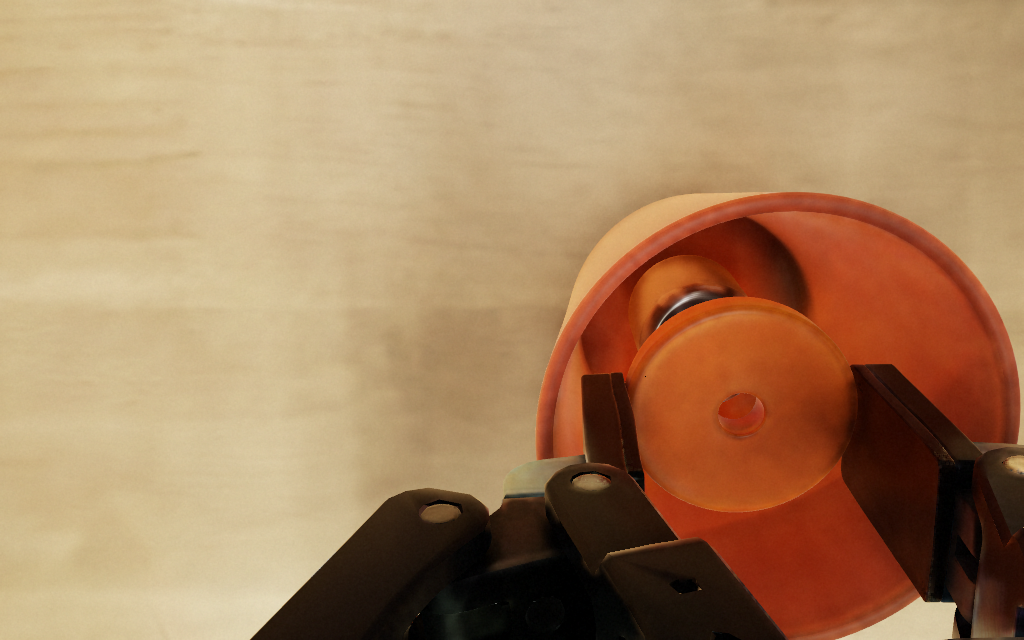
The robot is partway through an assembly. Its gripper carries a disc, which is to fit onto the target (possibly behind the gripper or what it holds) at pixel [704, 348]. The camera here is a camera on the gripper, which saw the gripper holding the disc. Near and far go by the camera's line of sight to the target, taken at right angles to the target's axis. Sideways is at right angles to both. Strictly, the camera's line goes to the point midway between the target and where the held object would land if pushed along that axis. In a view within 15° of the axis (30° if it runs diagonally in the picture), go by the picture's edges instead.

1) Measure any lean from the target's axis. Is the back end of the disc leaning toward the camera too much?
No
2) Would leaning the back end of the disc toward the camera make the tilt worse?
No
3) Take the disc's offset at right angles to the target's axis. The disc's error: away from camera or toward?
Toward the camera.
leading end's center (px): [732, 397]
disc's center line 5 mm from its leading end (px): [739, 408]
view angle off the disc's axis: 25°
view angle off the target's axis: 19°
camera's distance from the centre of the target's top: 21.5 cm
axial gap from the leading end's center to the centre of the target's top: 0.042 m
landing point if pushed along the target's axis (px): [694, 331]
